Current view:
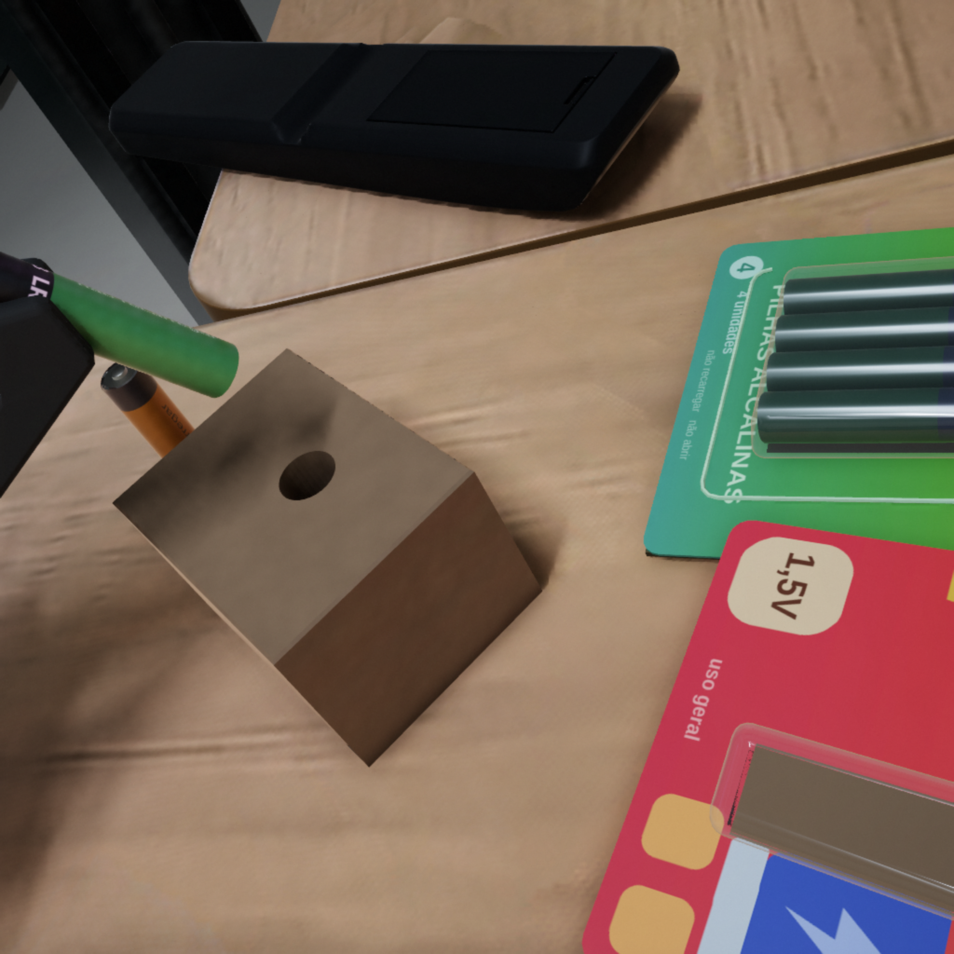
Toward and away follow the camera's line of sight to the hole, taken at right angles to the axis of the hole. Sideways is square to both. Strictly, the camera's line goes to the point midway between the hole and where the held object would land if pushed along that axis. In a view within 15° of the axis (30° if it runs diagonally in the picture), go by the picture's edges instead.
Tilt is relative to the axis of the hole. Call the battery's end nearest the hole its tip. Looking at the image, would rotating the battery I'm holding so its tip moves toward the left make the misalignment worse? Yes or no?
No

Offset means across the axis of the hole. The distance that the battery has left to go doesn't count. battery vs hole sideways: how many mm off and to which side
0.8 mm, left

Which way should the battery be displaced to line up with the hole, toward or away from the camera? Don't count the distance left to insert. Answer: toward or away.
toward

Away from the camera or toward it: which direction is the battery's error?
Away from the camera.
